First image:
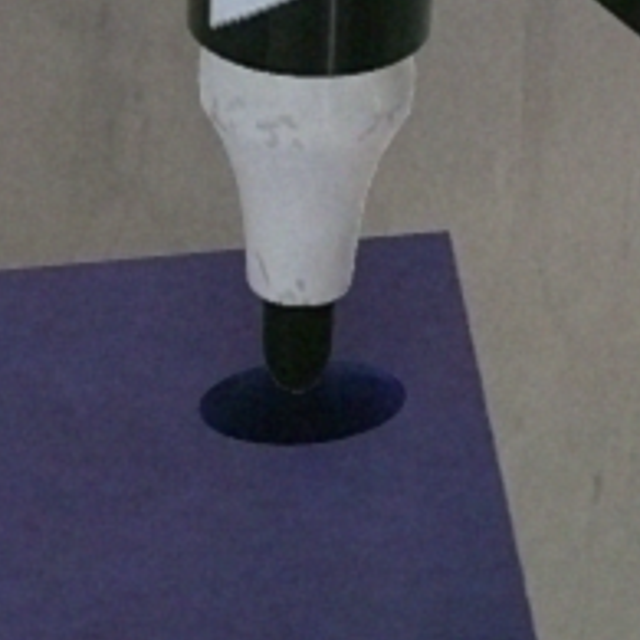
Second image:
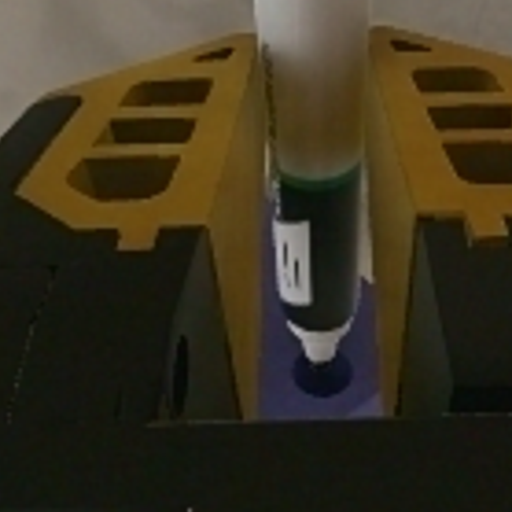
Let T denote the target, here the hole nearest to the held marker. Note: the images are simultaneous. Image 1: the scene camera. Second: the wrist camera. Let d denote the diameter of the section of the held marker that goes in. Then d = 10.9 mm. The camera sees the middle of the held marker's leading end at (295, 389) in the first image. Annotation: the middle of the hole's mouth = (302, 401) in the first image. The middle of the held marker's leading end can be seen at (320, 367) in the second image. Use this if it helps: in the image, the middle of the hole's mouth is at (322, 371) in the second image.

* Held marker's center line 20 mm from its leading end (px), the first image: (305, 109)
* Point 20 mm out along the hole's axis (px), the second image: (322, 309)
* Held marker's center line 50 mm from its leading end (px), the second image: (317, 221)
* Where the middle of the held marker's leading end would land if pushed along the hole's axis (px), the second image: (320, 370)
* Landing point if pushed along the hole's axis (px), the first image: (296, 402)
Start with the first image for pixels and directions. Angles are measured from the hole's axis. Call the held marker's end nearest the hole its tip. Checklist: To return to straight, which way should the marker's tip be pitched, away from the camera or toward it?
The tip should be pitched 5° toward the camera.
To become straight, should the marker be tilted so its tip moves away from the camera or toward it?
It should be tilted so its tip moves toward the camera.
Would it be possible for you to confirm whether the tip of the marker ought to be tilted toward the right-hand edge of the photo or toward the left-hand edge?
It ought to be tilted toward the right-hand edge.
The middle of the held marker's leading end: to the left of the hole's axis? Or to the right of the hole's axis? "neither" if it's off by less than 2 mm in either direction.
neither
